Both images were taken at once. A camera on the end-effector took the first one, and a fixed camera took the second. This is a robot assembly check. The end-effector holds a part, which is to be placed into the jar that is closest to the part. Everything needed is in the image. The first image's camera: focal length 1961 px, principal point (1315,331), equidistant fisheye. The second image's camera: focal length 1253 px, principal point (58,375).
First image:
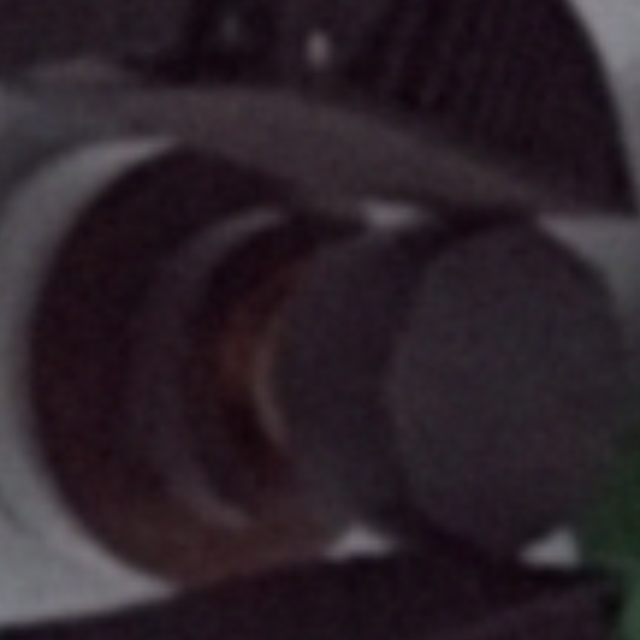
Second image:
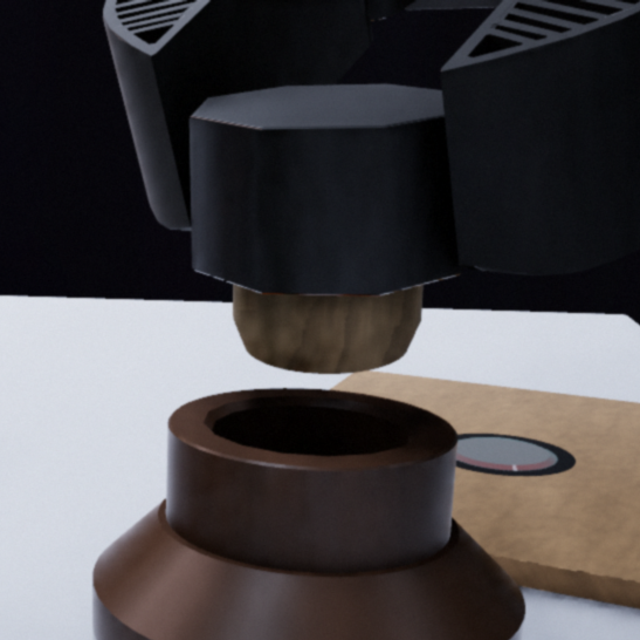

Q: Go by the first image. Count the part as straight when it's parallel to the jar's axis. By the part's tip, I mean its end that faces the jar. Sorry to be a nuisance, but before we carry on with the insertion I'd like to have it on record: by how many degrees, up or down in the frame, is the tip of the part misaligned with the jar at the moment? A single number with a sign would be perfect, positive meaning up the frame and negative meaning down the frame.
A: -2°
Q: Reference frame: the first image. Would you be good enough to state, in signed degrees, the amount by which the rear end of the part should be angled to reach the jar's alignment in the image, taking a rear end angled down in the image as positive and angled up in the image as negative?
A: +2°
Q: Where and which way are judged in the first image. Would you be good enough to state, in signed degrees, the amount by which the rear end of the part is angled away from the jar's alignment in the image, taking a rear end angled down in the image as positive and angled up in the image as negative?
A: -2°
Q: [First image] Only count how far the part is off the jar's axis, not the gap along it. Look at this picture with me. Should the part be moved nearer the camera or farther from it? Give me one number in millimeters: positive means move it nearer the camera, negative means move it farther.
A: -3 mm
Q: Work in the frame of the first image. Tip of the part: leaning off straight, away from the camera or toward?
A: Toward
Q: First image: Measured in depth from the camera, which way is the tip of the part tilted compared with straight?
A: Toward the camera
